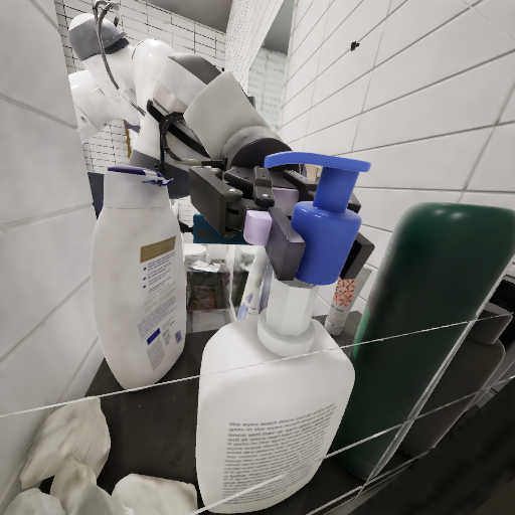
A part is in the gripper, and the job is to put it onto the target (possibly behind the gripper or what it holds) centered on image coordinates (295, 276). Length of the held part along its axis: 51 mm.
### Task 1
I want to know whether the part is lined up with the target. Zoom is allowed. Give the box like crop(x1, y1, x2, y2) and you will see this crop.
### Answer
crop(190, 140, 390, 340)
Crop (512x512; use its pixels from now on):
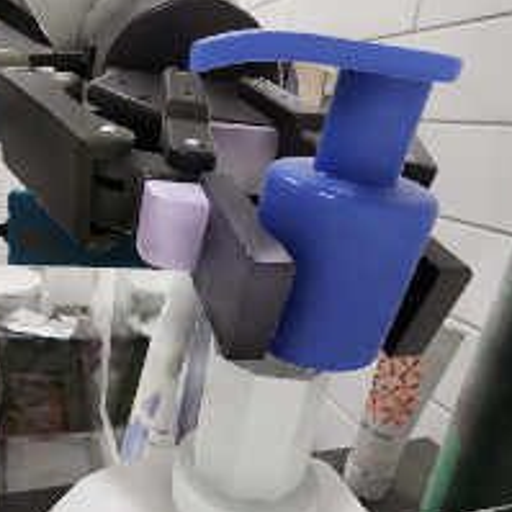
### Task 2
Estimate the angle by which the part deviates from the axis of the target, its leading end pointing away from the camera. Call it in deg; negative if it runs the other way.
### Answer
+9
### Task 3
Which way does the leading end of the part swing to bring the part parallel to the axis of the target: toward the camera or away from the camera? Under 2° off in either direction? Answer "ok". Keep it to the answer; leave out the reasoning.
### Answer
toward
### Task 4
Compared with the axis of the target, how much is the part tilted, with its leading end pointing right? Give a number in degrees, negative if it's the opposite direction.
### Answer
-4
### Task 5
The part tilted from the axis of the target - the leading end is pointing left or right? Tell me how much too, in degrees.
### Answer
left, 4°
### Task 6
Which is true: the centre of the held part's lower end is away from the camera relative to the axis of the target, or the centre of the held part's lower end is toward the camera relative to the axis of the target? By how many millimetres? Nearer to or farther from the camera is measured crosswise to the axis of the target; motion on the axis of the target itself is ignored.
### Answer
away, 5 mm
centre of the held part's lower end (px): [304, 326]
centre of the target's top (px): [270, 349]
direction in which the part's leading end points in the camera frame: [-0.13, 0.86, 0.50]
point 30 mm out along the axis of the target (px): [301, 202]
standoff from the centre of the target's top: 5 mm
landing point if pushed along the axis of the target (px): [299, 346]
